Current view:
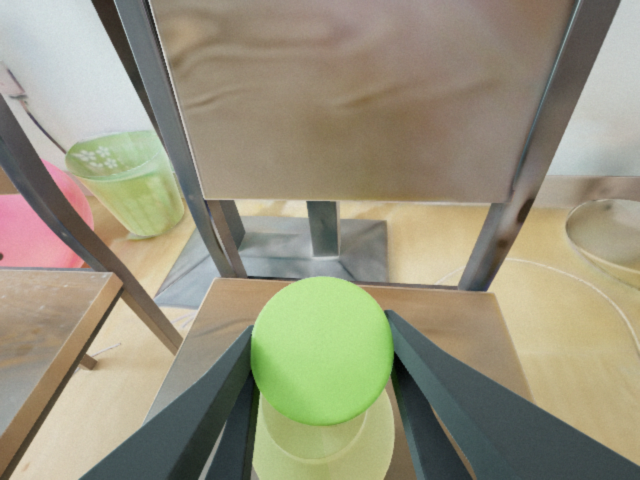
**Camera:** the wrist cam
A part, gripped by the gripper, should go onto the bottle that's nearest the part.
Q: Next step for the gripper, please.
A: Tilt the part's upper end 11° further from the camera, pivoting on its lower end. Move the part 6.9 mm to the left and 10.2 mm nearer to the camera. Then push it straight on.
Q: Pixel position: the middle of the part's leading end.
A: [323, 355]
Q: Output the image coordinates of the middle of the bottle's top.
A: [313, 392]
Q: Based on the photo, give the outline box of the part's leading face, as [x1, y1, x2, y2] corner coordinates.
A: [263, 297, 386, 427]
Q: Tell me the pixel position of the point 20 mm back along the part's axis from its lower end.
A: [320, 342]
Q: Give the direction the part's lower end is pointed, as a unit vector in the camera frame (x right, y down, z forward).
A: [0.06, 0.55, 0.83]
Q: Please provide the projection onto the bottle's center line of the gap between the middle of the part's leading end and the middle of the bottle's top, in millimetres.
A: 7.3 mm
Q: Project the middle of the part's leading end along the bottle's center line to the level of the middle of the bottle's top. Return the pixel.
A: [325, 362]
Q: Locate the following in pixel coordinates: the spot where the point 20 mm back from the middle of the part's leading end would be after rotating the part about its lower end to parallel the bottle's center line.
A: [320, 331]
